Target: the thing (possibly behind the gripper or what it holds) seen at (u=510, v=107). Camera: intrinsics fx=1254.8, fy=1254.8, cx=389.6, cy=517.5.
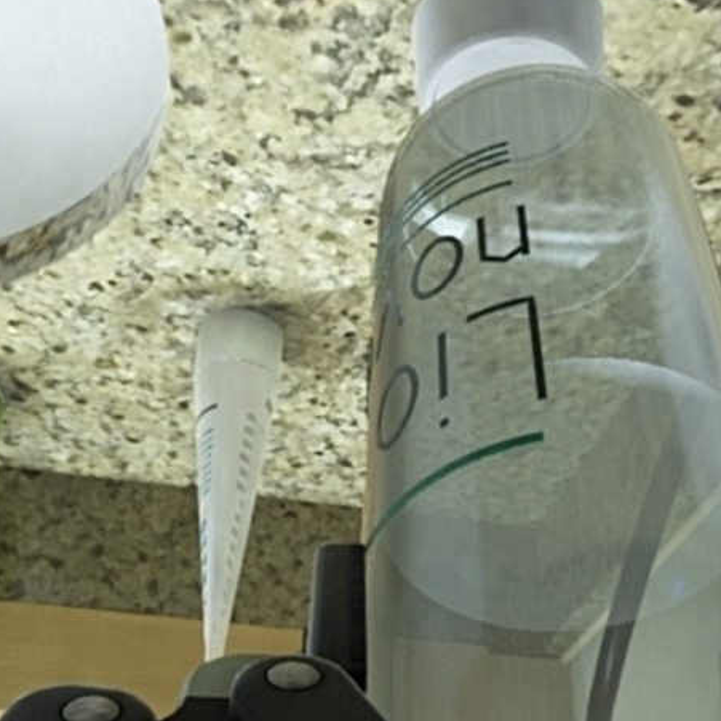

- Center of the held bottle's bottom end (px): [531, 199]
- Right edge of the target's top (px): [601, 99]
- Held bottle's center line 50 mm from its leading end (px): [553, 373]
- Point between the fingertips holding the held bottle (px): [572, 600]
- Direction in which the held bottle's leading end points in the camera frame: [0.01, -0.72, 0.69]
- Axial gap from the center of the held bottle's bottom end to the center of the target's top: 14.4 mm
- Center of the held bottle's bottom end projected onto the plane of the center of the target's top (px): [528, 141]

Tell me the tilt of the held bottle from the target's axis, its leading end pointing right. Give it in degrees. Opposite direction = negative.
-2.3

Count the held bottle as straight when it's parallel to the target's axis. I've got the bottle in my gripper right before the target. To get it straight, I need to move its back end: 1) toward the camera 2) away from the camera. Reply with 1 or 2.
2

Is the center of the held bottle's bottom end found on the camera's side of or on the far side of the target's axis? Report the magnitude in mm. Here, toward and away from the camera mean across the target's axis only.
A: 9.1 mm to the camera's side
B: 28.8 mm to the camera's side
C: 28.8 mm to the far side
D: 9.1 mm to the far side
D

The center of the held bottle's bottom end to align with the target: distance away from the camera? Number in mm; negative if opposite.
-9.1
